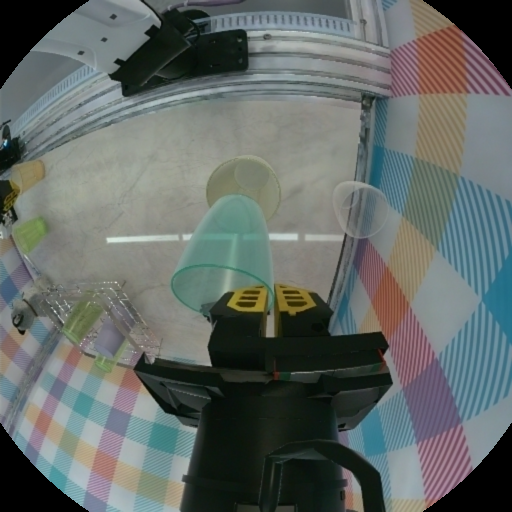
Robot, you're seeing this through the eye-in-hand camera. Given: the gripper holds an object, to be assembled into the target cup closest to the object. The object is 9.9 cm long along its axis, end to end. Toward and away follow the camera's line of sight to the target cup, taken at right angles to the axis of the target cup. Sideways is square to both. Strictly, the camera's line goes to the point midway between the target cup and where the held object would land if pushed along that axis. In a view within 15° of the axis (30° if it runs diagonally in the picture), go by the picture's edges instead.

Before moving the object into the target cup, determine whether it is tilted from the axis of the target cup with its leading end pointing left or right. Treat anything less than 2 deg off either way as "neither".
Left

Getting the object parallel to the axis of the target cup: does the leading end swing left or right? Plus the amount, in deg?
Right, 5 deg

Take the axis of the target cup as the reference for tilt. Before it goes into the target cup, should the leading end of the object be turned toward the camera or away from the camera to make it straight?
away

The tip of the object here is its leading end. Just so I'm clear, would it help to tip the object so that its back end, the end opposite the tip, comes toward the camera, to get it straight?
Yes

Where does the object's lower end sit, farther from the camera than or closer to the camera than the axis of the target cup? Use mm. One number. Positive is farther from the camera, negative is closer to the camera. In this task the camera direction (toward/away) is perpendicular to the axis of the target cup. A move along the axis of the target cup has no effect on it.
17.9

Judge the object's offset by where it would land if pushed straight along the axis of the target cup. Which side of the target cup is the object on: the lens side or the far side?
the far side

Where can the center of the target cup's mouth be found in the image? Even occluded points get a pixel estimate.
(242, 195)

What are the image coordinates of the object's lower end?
(237, 214)

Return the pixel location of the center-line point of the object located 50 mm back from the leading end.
(230, 249)

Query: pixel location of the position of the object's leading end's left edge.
(213, 206)

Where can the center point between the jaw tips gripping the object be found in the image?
(271, 289)

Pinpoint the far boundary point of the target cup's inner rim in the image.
(231, 225)

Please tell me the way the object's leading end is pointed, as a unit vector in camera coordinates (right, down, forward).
[0.06, -0.76, 0.65]

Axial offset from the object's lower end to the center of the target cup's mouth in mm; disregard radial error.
Hard to tell from this far: about 4 to 27 mm. A closer look would settle it.

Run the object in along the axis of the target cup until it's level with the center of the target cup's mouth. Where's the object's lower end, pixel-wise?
(238, 211)

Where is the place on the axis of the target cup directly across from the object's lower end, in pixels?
(241, 198)
